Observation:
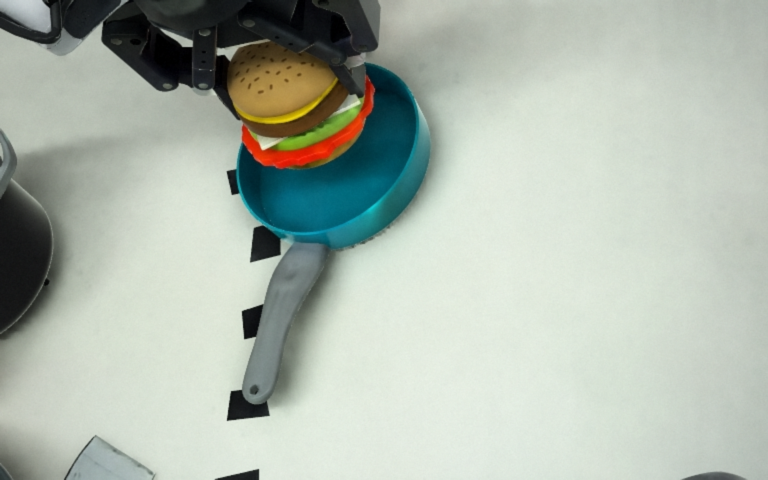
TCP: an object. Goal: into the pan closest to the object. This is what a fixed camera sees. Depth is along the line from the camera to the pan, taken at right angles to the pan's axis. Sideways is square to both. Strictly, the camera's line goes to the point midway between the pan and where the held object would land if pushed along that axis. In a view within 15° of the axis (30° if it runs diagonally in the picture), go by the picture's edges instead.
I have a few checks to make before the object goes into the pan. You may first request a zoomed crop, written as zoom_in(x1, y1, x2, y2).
zoom_in(160, 0, 520, 360)
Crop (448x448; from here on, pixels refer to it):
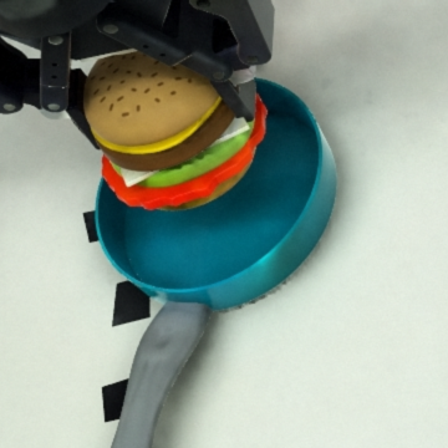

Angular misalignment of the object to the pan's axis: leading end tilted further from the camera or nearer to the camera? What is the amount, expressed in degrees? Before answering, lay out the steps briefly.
If it were straight, the object would be seen about 42° from end-on
It's seen about 51° from end-on
Its tail end leans 51 - 42 = 9° further from the camera, so its leading end points nearer to the camera
So: 9° nearer
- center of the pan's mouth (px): (206, 181)
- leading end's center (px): (194, 163)
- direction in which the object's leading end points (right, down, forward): [0.35, 0.64, 0.69]
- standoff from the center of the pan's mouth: 14.5 mm
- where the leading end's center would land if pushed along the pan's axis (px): (208, 180)
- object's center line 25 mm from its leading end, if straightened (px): (170, 134)
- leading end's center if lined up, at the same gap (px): (192, 165)
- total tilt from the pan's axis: 11°
